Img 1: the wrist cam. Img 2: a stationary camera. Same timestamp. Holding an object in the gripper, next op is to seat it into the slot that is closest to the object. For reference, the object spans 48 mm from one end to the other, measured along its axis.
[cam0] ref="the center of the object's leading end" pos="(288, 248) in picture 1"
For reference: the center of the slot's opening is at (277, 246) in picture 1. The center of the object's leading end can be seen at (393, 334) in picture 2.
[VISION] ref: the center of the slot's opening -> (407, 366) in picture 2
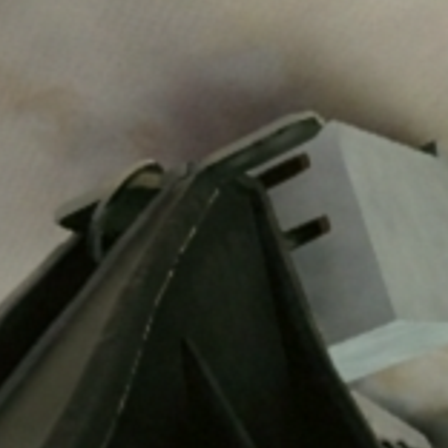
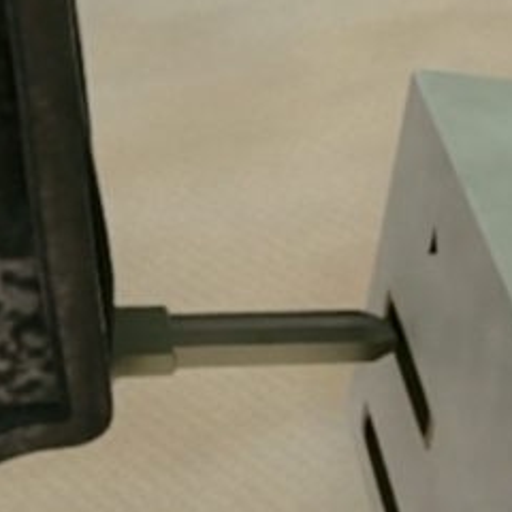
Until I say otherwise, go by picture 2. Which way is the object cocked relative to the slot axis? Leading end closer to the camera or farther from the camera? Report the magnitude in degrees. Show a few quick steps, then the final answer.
If it were straight, the object would be seen about 76° from end-on
It's seen about 80° from end-on
Its tail end leans 80 - 76 = 4° farther from the camera, so its leading end points closer to the camera
So: closer, 4 degrees
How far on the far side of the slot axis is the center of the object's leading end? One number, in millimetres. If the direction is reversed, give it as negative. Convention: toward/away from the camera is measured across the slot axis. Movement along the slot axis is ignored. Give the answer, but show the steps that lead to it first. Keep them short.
Picture 2: leading end at (393, 334), slot at (407, 366)
Picture 1: leading end at (288, 248), slot at (277, 246)
Let g be the gap along the axis, d the offset away from picture 2's camera, and s the offset downward in picture 2
s ≈ -2.6 mm
In picture 2 it looks 1.3 mm out along the axis: 0.97 g + 0.25 d = 1.3
In picture 1 it looks 0.1 mm across the axis (down is positive): -0.86 d - 0.51 s = 0.1
Solving: g = 1.0 mm, d = 1.4 mm
So: +1.4
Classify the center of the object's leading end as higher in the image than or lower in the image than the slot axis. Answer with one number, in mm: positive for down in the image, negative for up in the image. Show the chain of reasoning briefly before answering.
Leading end at (393, 334), slot at (407, 366)
Gap along the axis ≈ 1.0 mm
Pushed straight in, it lands at (404, 335)
Its miss has a component of 31.5 px up in the image
Scale that way ≈ 12.05 px/mm
Offset = 31.5 / 12.05 = 2.6 mm
So: -2.6
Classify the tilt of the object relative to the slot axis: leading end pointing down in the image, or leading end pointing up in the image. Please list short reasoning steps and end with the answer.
Leading end at (393, 334)
20 mm back along its center line: (147, 340)
If it were straight, that would be at (149, 317)
The difference has a component of 22.8 px down in the image
At about 12.48 px/mm, that's 22.8 / 12.48 = 1.8 mm
Its tail end leans asin(1.8 / 20) = 5° that way, so its leading end points up in the image
So: up
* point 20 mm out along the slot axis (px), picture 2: (162, 351)
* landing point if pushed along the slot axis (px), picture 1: (292, 248)
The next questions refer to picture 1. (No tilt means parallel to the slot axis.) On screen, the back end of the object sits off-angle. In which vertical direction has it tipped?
Up
